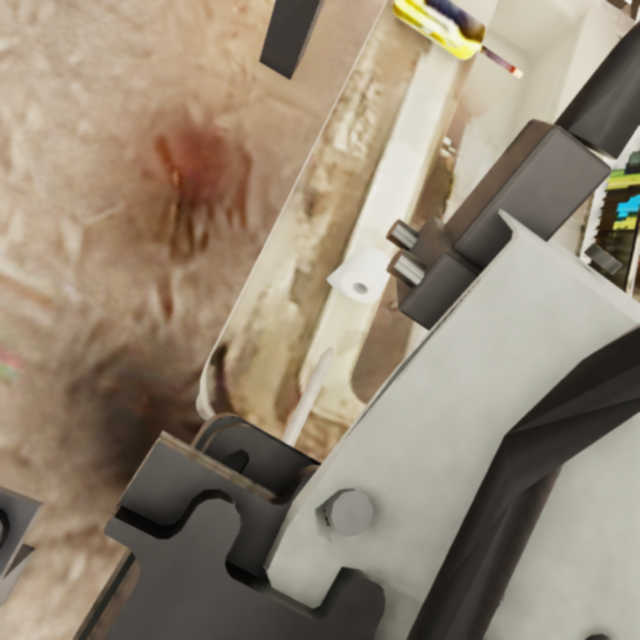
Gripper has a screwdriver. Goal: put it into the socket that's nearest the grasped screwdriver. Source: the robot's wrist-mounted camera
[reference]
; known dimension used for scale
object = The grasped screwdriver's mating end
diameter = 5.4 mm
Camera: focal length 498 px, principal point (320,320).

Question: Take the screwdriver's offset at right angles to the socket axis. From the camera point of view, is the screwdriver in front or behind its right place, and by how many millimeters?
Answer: Behind, 3.5 mm

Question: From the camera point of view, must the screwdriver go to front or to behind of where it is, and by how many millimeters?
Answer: To front, 3.5 mm
